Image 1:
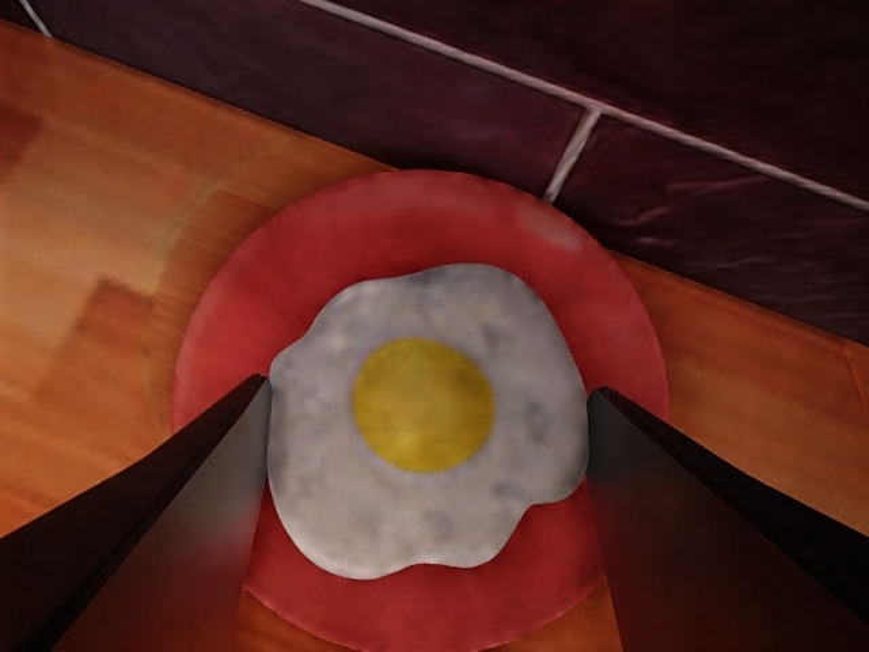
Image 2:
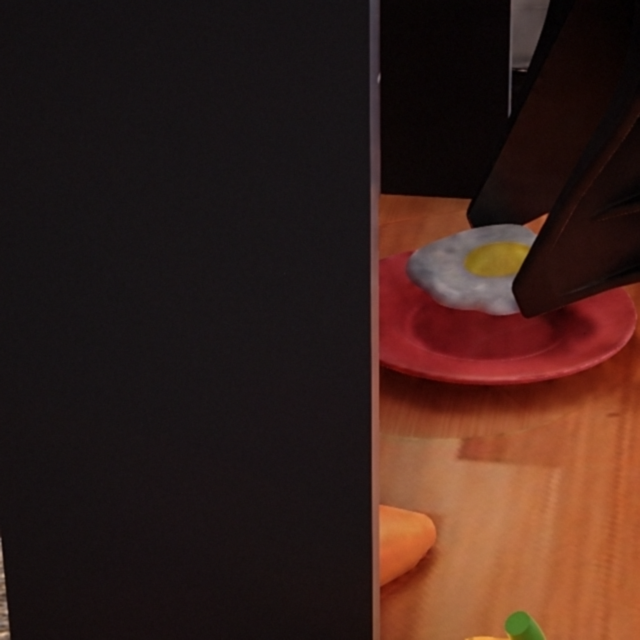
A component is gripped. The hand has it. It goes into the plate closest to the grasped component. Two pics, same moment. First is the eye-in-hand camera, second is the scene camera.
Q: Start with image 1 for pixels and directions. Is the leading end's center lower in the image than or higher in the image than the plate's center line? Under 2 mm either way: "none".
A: lower
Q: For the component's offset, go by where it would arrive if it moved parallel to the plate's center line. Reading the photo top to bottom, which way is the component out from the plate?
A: Toward the bottom
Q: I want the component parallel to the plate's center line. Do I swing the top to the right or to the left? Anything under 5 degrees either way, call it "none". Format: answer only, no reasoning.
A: none
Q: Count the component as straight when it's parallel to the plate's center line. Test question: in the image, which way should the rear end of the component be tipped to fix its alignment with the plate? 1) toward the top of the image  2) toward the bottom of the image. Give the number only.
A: 2
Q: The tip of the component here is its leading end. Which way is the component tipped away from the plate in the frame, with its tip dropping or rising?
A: dropping
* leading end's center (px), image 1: x=424, y=412
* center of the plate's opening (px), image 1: x=432, y=393
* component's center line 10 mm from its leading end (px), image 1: x=427, y=398
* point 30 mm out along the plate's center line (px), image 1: x=444, y=361
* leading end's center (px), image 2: x=501, y=277
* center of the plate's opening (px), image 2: x=483, y=306
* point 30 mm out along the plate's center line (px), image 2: x=484, y=219
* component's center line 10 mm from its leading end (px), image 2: x=499, y=248
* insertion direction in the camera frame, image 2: [0.02, 0.89, 0.45]
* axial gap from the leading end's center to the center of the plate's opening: 10 mm
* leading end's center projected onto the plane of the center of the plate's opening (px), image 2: x=500, y=308
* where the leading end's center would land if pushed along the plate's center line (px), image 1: x=421, y=419
